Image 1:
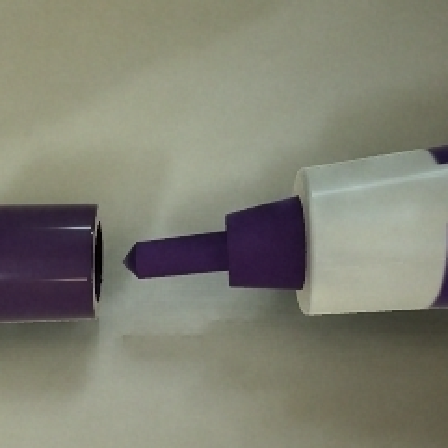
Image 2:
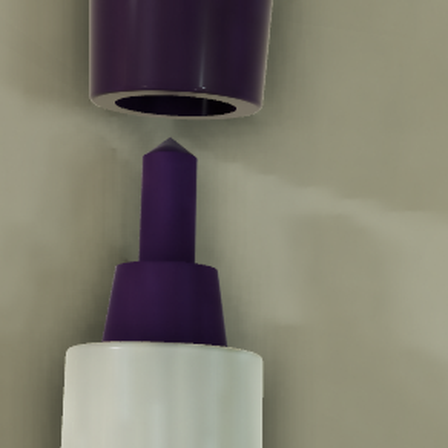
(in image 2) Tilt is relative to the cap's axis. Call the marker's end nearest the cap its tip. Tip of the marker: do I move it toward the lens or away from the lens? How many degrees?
Toward the lens, 7°

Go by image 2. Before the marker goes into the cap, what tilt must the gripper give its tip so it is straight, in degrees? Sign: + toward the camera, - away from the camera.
+7°

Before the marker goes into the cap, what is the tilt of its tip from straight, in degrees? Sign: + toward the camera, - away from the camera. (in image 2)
-7°
